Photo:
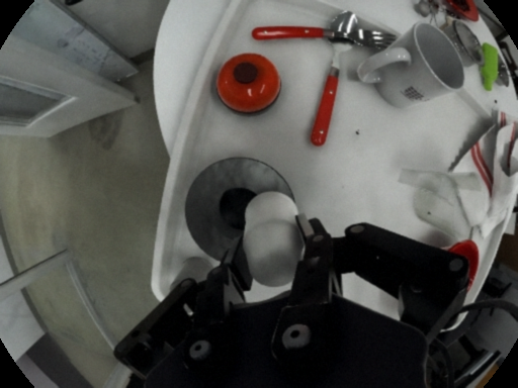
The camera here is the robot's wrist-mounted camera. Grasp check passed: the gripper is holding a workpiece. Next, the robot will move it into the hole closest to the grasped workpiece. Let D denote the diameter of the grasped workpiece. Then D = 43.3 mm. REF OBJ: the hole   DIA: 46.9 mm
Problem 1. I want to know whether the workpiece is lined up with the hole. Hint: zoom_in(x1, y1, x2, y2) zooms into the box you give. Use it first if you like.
zoom_in(170, 130, 360, 320)
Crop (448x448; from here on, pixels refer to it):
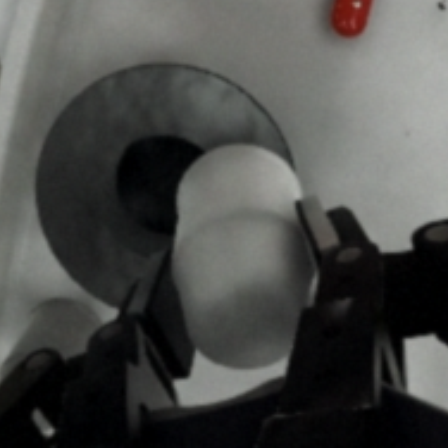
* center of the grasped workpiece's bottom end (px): [239, 202]
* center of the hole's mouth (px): [162, 200]
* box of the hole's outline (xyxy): [99, 135, 227, 260]
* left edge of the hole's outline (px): [99, 199]
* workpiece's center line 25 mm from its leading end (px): [241, 237]
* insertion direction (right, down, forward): [0.01, -0.14, 0.99]
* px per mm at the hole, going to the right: 2.8
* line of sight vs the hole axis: 15.1°
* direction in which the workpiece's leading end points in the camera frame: [0.03, -0.33, 0.94]
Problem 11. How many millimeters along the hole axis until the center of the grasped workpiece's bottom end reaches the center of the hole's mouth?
Can't tell exactly from this far: probably 0 to 13 mm. A closer look would help.
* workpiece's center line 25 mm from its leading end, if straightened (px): [243, 222]
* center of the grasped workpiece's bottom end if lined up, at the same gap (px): [161, 203]
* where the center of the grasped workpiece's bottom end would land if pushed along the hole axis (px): [238, 198]
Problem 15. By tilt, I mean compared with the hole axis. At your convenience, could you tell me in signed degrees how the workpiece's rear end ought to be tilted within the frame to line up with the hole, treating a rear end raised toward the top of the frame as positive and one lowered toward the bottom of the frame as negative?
+11.2°
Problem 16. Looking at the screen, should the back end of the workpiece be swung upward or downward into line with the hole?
upward
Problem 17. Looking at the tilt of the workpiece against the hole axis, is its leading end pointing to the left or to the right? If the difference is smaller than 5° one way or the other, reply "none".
none
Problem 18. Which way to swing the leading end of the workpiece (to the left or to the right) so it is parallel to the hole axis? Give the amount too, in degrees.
1.3° left
